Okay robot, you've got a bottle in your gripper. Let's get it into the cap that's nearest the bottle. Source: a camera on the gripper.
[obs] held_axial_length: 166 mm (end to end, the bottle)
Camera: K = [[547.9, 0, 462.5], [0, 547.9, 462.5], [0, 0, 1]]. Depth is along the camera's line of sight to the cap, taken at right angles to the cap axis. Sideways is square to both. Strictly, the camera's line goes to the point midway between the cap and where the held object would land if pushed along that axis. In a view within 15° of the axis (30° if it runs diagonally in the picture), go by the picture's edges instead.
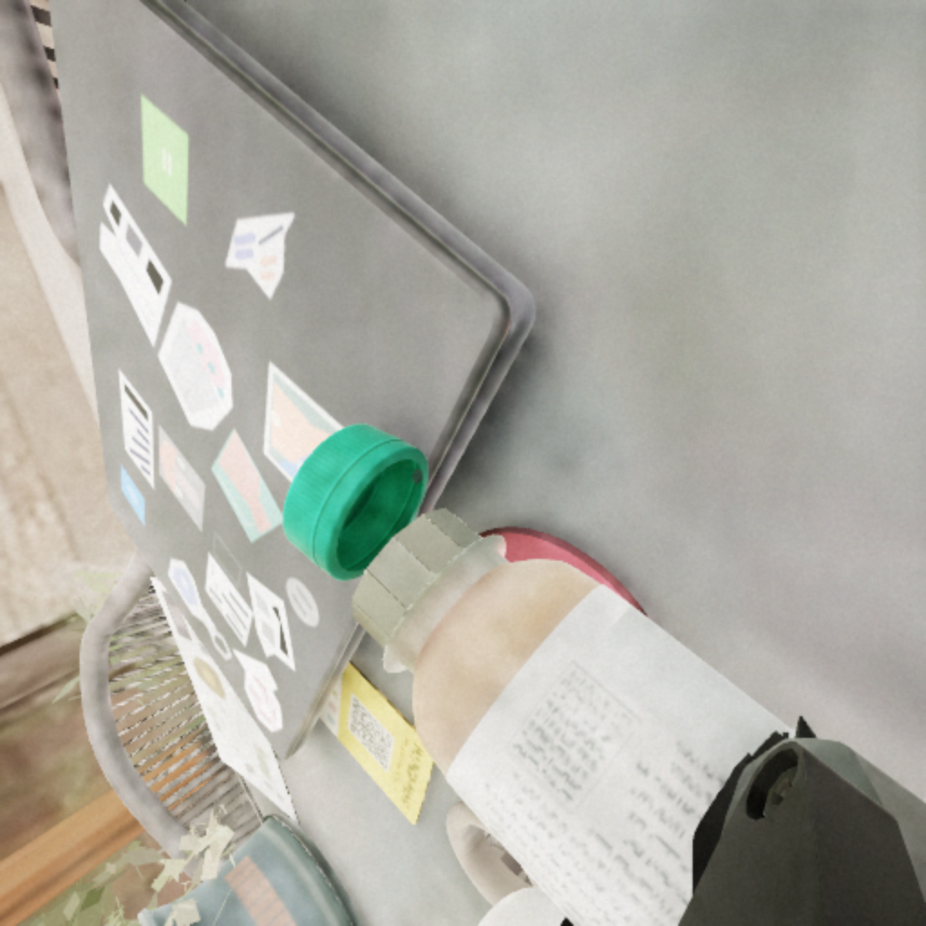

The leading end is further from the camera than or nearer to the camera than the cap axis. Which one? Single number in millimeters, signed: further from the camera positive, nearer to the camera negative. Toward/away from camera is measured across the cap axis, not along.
-4
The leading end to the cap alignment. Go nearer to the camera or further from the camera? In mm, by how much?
further, 4 mm
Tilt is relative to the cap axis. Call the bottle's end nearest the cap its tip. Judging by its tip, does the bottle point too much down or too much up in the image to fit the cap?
up
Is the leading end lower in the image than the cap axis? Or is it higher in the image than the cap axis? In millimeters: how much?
lower, 7 mm
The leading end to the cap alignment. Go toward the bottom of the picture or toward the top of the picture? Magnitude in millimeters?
up, 7 mm
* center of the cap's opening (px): (383, 515)
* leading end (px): (406, 564)
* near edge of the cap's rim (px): (357, 497)
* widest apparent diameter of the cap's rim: 128 px
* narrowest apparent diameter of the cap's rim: 56 px
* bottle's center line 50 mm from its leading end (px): (567, 714)
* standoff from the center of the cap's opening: 15 mm
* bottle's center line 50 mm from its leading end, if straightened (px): (586, 686)
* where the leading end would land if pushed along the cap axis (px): (362, 534)
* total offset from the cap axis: 8 mm
